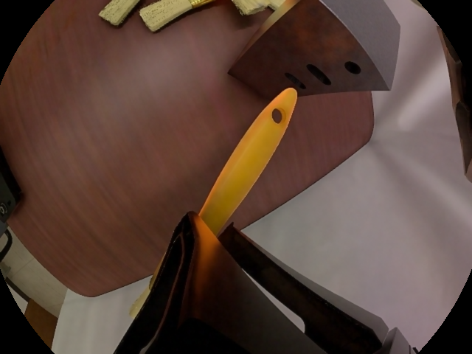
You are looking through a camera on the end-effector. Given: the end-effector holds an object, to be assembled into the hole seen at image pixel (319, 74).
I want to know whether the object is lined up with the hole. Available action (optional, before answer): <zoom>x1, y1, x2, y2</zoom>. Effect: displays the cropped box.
<zoom>170, 40, 360, 230</zoom>
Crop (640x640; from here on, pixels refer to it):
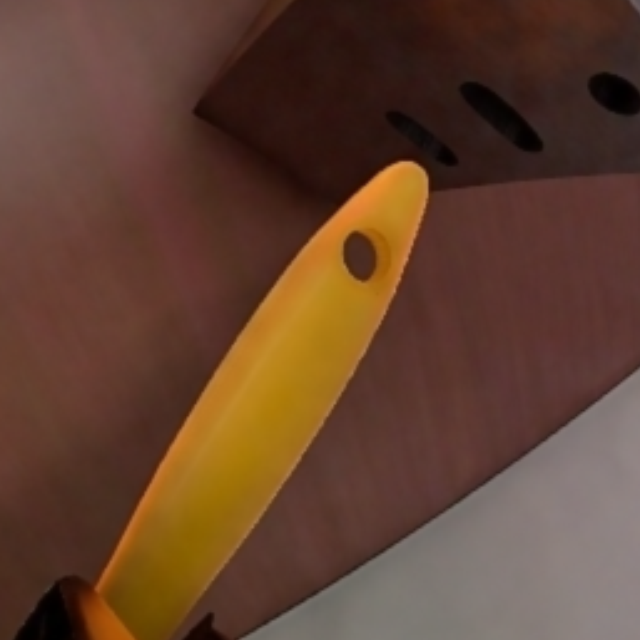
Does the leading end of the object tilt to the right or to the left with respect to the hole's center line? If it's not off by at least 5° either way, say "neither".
neither
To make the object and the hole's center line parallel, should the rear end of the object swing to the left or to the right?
right
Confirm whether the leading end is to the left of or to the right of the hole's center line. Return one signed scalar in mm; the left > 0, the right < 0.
8.0
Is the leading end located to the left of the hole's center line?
yes
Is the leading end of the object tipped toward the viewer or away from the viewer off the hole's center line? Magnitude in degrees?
away, 6°
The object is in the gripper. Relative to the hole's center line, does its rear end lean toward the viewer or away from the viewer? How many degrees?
toward, 6°
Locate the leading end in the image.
[416, 167]
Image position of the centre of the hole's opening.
[502, 118]
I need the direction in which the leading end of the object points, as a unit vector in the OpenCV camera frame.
[0.53, -0.84, -0.05]
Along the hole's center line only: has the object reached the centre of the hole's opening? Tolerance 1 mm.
no
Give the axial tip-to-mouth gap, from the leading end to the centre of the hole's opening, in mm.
16.2 mm
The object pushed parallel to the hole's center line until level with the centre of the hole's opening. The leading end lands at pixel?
[458, 90]
